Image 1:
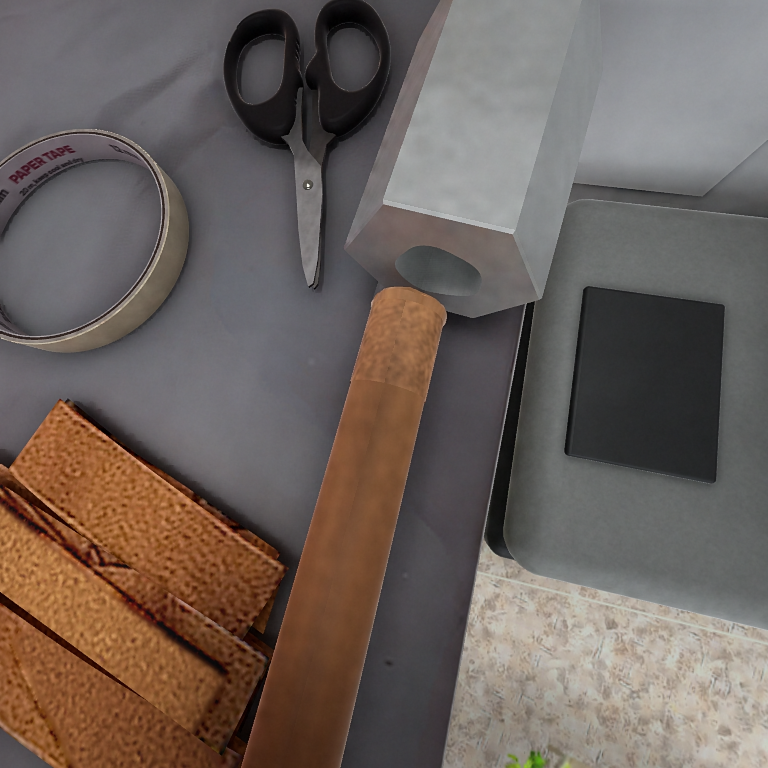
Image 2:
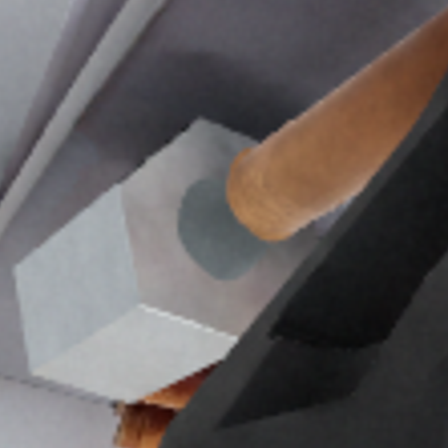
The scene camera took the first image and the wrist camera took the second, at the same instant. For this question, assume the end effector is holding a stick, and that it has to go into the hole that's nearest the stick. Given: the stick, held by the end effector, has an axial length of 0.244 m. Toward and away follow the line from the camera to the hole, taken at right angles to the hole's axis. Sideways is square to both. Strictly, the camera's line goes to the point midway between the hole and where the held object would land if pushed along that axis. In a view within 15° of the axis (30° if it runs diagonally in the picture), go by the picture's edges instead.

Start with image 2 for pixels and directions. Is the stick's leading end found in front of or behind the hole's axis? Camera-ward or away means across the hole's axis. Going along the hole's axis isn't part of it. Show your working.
Image 2: leading end at [270, 192], hole at [225, 226]
Image 1: leading end at [409, 305], hole at [438, 274]
Let g be the gap along the axis, d the offset away from image 2's camera, and s the offset downward in image 2
s ≈ -0.7 mm
In image 2 it looks 10.6 mm out along the axis: 0.49 g + 0.87 d = 10.6
In image 1 it looks 8.8 mm out along the axis: 0.89 g + 0.38 d - 0.26 s = 8.8
Solving: g = 5.9 mm, d = 8.9 mm
Final answer: Behind
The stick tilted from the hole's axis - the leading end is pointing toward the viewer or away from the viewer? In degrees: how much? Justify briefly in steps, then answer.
If it were straight, the stick would be seen about 32° from end-on
It's seen about 25° from end-on
Its rear end leans 32 - 25 = 7° toward the viewer, so its leading end points away from the viewer
Final answer: 7° away
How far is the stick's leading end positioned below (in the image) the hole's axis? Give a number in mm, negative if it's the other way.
-0.7
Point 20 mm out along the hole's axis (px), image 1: [412, 356]
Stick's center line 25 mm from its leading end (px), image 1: [385, 401]
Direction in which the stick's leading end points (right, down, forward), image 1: [0.25, -0.94, 0.23]
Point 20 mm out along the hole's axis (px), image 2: [271, 196]
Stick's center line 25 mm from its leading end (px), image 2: [320, 159]
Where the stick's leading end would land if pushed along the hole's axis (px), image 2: [256, 201]
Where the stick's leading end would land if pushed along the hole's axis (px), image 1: [416, 283]
